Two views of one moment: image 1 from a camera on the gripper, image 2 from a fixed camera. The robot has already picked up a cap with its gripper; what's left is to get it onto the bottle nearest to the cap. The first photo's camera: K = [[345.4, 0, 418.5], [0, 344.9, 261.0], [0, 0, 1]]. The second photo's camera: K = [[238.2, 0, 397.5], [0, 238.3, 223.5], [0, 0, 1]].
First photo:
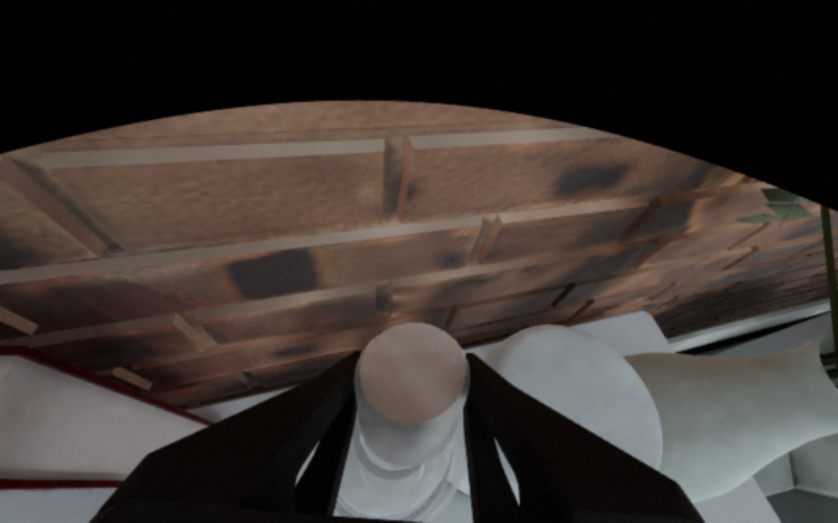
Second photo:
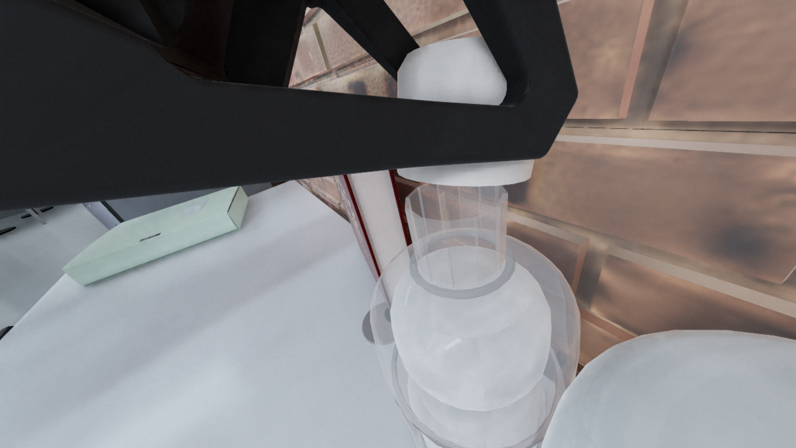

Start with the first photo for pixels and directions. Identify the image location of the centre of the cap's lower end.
x=409, y=408
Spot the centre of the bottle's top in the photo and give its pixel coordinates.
x=401, y=418
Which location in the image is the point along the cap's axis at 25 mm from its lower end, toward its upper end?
x=412, y=374
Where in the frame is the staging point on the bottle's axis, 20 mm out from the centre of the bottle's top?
x=407, y=409
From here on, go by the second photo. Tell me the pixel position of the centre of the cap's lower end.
x=460, y=171
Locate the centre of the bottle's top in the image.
x=452, y=195
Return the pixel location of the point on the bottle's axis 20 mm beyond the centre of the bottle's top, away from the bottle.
x=446, y=132
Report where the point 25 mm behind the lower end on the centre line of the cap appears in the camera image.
x=468, y=74
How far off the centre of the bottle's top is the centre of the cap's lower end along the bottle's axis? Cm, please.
0.81 cm
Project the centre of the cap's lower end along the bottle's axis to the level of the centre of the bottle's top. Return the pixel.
x=462, y=195
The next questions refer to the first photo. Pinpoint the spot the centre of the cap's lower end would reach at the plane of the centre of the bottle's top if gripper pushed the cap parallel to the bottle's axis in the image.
x=407, y=412
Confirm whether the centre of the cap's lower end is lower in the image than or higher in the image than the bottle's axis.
higher
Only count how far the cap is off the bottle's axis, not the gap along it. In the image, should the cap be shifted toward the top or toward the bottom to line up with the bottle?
Toward the bottom
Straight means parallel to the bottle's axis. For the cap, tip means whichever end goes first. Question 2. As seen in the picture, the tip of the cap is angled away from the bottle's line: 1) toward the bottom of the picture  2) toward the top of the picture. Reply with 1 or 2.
1
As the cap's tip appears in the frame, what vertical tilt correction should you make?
Tip tilted up
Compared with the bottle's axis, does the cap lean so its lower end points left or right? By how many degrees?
right, 4 degrees
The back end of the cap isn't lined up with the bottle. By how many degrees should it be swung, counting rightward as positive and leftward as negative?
+4°
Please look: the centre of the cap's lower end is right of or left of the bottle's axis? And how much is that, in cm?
right, 0.21 cm
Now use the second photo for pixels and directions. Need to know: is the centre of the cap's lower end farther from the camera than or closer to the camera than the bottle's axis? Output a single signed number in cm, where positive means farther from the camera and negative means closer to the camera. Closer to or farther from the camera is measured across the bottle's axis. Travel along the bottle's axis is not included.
-0.06
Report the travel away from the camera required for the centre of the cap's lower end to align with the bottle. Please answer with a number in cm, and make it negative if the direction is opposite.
+0.06
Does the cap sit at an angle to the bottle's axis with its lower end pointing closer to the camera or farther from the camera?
closer
